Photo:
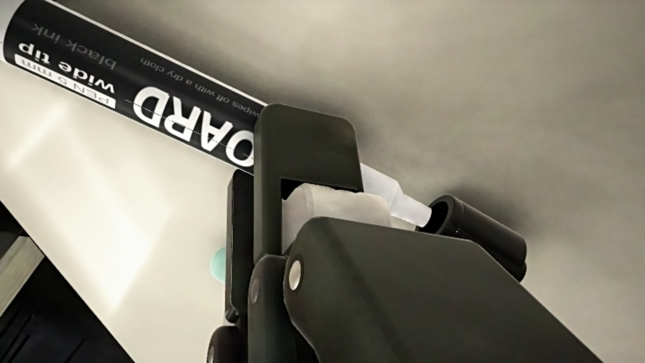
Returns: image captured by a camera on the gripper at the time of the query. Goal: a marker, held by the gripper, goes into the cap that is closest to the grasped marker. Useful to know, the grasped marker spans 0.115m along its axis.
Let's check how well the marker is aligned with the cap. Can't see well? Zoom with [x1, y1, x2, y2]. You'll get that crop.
[370, 170, 470, 270]
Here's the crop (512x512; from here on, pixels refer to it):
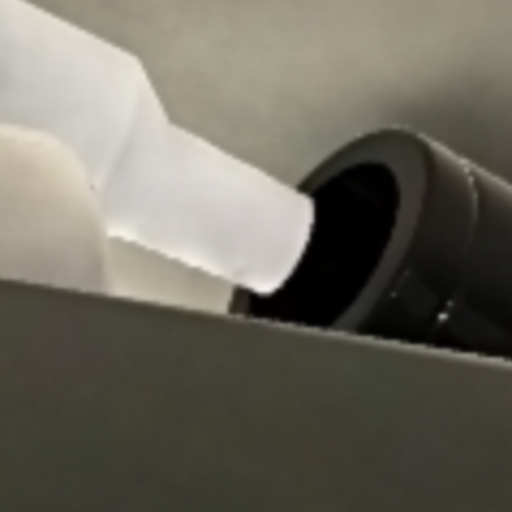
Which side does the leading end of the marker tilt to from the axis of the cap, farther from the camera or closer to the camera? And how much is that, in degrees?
Closer, 5°
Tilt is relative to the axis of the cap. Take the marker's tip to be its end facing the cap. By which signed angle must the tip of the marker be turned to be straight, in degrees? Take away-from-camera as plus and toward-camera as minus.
+5°
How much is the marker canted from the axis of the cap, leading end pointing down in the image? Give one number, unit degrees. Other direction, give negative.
-8
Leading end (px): [302, 253]
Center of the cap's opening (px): [321, 258]
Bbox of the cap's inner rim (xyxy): [247, 161, 399, 356]
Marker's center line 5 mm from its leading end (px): [213, 211]
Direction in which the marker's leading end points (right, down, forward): [0.90, 0.42, 0.15]
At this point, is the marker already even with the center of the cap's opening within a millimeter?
Yes
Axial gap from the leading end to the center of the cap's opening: 1.0 mm
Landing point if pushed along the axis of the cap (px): [317, 263]
